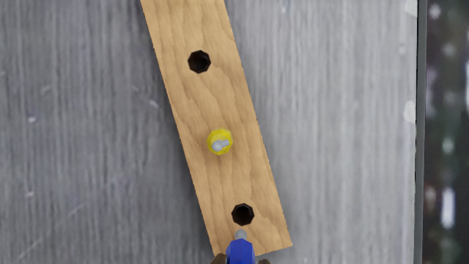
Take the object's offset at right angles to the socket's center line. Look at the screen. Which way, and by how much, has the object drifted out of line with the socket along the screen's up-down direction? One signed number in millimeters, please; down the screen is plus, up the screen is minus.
+2 mm
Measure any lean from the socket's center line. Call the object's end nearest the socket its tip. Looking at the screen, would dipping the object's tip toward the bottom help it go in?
Yes
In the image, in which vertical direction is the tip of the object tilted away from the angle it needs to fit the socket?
Up
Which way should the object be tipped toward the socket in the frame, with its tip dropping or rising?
dropping
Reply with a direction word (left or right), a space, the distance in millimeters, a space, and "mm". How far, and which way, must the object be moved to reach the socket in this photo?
right 1 mm
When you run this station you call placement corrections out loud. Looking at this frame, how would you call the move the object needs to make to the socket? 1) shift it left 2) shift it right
2
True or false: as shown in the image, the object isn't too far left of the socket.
False
